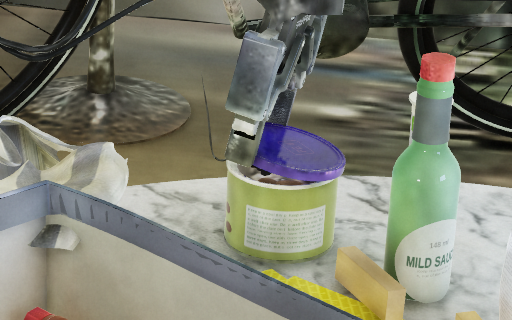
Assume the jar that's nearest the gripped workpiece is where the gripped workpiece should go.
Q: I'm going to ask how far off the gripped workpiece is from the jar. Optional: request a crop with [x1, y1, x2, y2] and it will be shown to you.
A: [200, 10, 430, 240]
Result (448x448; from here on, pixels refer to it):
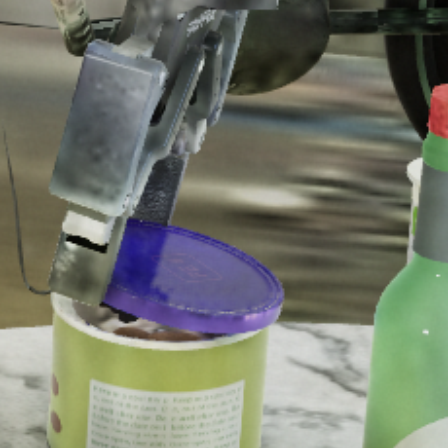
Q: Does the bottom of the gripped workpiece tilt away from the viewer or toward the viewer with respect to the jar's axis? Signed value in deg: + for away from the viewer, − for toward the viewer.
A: -2
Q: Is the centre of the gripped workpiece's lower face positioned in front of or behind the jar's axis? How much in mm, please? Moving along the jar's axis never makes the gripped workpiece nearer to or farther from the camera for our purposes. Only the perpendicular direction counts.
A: In front, 8.5 mm
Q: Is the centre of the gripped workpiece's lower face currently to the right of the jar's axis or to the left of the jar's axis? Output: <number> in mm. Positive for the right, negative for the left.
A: 2.0
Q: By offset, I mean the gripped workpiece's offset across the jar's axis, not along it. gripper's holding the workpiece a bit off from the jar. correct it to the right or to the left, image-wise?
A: to the left
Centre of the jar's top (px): (163, 295)
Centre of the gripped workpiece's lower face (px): (169, 282)
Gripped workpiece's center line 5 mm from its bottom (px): (172, 271)
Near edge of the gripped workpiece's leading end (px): (167, 326)
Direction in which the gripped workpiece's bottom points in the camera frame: [-0.25, 0.90, 0.36]
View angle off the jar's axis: 66 degrees
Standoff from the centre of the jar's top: 9.2 mm
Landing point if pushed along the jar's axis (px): (168, 305)
